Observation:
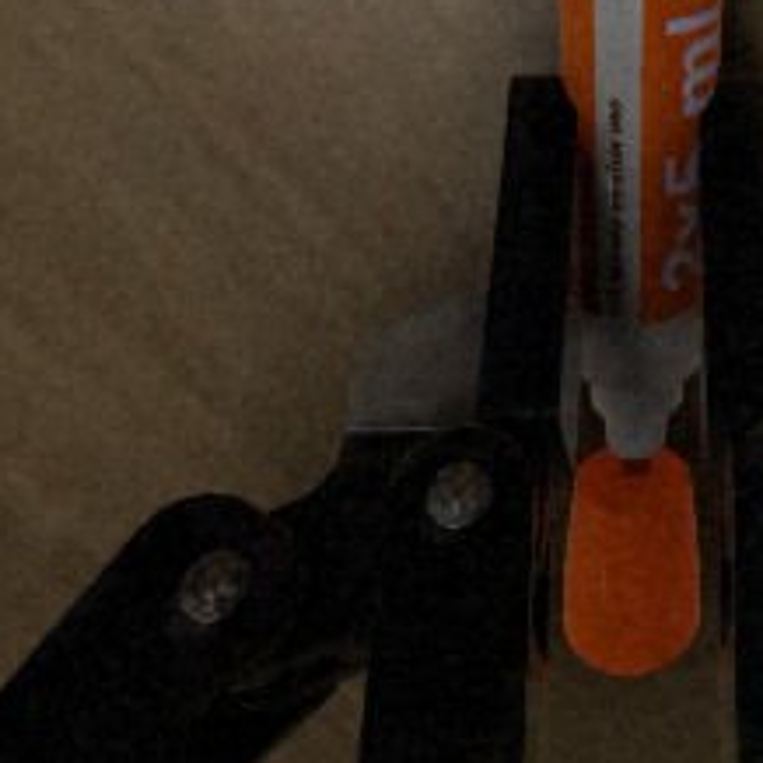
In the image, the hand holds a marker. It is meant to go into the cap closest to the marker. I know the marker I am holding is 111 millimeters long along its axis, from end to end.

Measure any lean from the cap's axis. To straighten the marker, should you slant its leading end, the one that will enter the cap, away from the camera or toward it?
toward
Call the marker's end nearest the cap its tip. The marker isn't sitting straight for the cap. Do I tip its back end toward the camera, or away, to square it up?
Away
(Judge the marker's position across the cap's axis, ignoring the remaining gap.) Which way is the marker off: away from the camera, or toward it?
toward
